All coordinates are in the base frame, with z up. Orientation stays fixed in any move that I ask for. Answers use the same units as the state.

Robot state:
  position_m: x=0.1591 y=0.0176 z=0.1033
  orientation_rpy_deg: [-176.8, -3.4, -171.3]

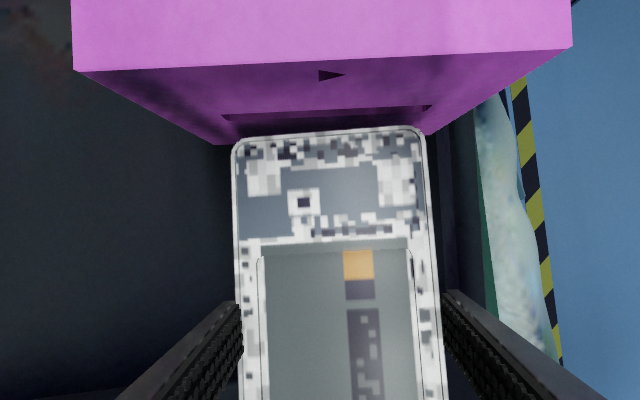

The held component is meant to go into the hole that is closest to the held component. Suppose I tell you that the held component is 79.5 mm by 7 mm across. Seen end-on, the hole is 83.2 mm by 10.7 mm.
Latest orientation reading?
[-176.8, -3.4, -171.3]
